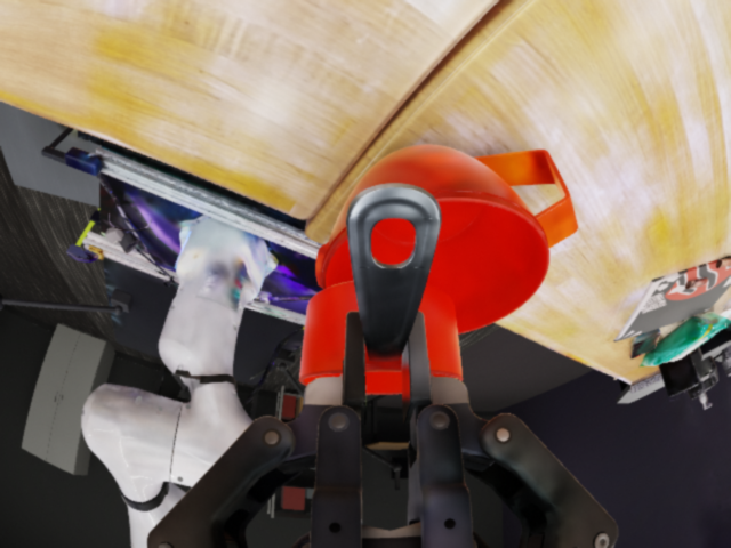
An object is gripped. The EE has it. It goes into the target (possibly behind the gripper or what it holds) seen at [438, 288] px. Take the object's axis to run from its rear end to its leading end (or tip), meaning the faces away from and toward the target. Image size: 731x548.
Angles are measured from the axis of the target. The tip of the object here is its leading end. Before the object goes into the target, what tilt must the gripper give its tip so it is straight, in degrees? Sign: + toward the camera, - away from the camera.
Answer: -9°
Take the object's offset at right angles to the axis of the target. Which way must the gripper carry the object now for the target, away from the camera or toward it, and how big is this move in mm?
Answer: Toward the camera, 4 mm.
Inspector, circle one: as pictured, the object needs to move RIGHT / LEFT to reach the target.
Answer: Right
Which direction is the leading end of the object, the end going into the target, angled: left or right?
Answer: right
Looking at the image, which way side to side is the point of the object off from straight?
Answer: Right
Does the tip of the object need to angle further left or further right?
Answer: Further left
